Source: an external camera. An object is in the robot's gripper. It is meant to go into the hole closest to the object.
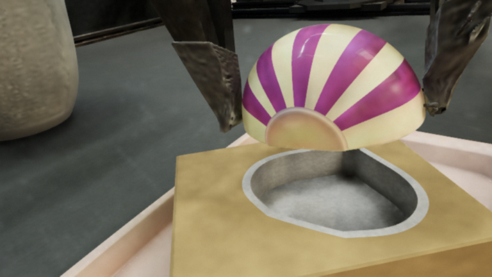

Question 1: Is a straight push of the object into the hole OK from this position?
Not yet. Swing the object's back end 6.6° to the right, pivoting on its bottom. Then slide it straight in.
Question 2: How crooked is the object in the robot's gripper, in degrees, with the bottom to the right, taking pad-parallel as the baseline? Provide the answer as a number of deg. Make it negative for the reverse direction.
-0.4
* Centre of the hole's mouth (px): (328, 183)
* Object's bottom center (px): (327, 118)
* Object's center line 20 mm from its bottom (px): (320, 59)
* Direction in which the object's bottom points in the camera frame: [0.22, 0.88, 0.43]
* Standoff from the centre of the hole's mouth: 25.5 mm
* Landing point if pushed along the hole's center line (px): (327, 183)
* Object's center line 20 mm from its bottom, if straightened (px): (328, 58)
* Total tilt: 6.7°
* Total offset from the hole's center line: 0.5 mm
